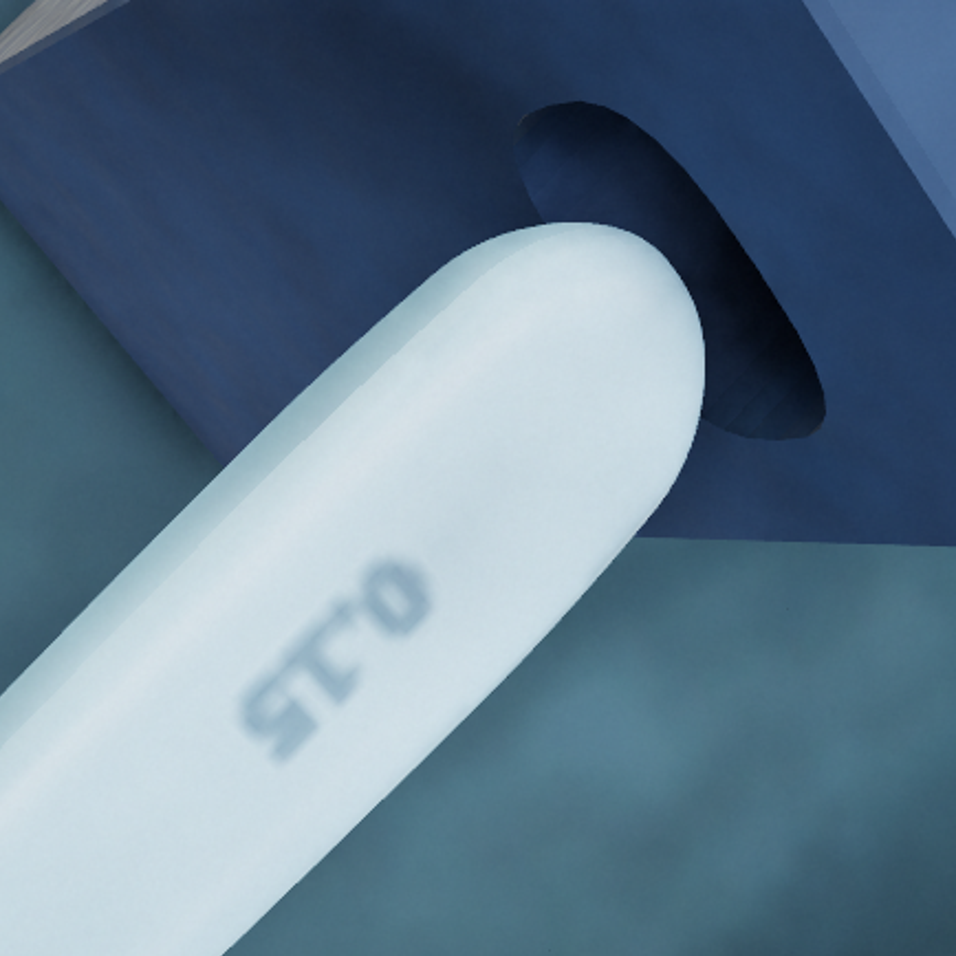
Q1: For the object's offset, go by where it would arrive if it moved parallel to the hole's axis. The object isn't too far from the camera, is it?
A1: No, it isn't.
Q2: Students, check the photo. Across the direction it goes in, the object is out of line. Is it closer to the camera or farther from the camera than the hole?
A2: Closer
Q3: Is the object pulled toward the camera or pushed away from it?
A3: pulled
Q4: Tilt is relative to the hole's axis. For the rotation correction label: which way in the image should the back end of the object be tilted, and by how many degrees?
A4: Right, 3°
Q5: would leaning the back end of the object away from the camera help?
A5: no
